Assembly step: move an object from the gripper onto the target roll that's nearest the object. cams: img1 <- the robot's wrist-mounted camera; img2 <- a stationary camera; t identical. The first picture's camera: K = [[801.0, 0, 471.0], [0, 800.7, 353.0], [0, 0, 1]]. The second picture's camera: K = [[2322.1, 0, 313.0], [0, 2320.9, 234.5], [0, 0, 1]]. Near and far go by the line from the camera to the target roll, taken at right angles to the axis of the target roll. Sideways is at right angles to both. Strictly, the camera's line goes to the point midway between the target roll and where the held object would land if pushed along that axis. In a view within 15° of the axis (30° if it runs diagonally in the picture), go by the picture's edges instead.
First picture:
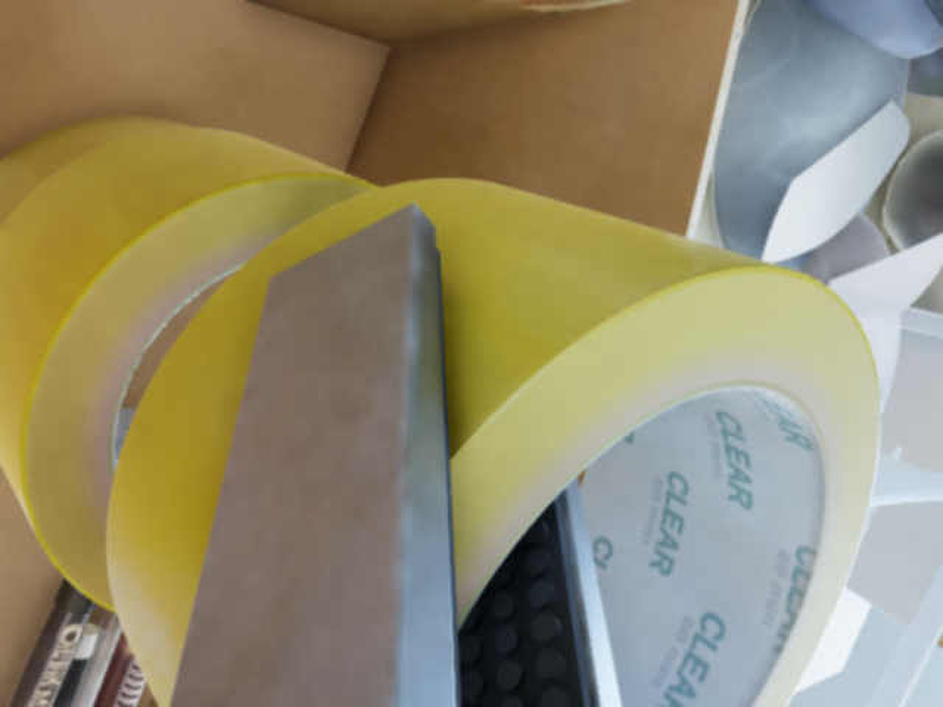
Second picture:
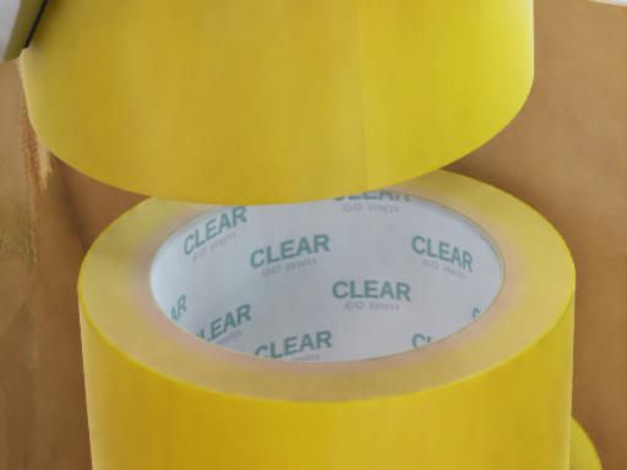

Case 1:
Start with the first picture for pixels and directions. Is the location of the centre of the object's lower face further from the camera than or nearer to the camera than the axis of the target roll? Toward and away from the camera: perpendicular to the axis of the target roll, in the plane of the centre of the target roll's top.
nearer

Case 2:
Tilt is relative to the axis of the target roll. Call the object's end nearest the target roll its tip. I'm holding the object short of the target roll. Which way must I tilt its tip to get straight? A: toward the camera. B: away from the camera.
A

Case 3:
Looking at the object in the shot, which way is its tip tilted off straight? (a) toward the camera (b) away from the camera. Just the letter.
b
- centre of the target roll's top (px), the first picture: (294, 418)
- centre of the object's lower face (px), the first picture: (419, 474)
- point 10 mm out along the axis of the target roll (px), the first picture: (314, 435)
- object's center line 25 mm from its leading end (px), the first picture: (497, 537)
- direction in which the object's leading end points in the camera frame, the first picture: [-0.60, -0.33, 0.73]
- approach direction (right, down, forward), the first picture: [-0.63, -0.36, 0.69]
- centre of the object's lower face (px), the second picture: (280, 78)
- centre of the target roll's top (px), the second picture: (325, 268)
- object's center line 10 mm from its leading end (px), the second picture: (276, 39)
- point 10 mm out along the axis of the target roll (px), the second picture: (324, 232)
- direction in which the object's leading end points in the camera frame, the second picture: [0.07, 0.85, 0.51]
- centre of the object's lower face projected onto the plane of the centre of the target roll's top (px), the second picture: (286, 262)
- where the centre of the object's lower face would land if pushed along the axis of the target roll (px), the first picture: (301, 380)

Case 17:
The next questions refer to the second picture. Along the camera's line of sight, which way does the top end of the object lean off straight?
Toward the camera

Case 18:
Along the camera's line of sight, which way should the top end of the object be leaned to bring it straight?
Away from the camera
